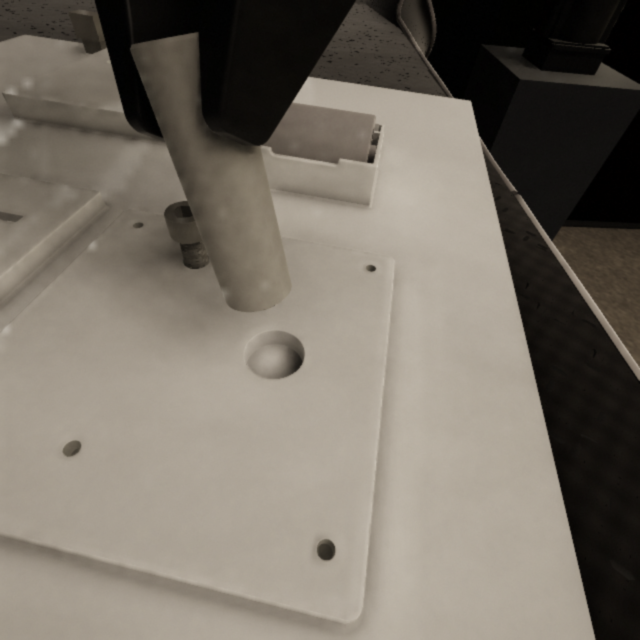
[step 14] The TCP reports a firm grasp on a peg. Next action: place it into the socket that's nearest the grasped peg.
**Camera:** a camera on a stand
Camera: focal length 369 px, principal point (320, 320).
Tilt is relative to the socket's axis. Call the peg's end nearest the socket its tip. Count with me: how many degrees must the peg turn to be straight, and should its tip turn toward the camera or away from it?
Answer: 11 degrees, away from the camera.
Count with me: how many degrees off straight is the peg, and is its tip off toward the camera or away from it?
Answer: 11 degrees, toward the camera.
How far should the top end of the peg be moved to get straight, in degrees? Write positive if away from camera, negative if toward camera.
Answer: -11°
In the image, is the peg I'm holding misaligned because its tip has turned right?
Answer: Yes
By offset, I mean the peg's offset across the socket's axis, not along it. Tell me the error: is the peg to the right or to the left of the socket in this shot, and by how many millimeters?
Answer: To the left, 3.2 millimeters
